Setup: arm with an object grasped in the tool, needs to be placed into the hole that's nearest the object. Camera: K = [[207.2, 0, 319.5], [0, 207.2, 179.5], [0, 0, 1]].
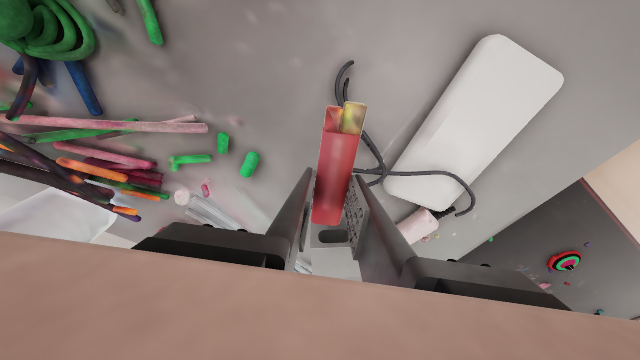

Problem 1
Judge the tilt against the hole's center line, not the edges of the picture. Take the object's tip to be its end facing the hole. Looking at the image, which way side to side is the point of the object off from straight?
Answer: Left
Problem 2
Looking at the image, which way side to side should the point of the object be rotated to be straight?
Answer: Right
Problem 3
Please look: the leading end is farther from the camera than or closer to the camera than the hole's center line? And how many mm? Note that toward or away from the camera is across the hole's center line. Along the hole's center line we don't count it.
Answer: Closer, 1.5 mm
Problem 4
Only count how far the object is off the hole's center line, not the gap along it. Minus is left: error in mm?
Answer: -6.3 mm
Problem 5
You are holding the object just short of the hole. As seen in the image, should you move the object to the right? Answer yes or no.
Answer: Yes
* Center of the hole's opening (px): (333, 236)
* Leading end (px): (325, 220)
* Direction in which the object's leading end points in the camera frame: [-0.13, 0.85, 0.51]
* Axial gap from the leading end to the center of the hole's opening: 16.8 mm
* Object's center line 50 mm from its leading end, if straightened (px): (323, 155)
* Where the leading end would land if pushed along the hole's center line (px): (325, 237)
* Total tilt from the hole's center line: 9°
